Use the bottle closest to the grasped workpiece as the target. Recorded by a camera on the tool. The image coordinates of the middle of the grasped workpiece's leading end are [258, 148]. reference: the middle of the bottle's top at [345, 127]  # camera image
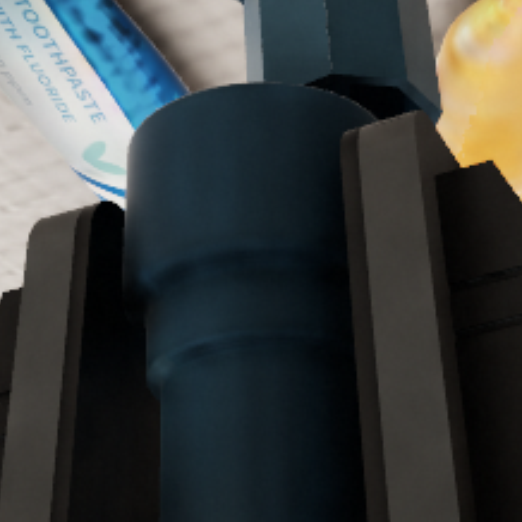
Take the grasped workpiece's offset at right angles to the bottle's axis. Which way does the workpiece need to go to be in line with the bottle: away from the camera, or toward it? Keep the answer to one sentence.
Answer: It needs to go away from the camera.
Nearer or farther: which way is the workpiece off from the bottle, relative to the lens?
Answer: Nearer
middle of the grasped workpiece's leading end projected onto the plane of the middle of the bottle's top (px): [257, 114]
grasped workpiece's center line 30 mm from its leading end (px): [278, 454]
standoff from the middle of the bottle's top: 4 mm
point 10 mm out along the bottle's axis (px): [352, 217]
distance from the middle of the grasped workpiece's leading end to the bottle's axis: 9 mm
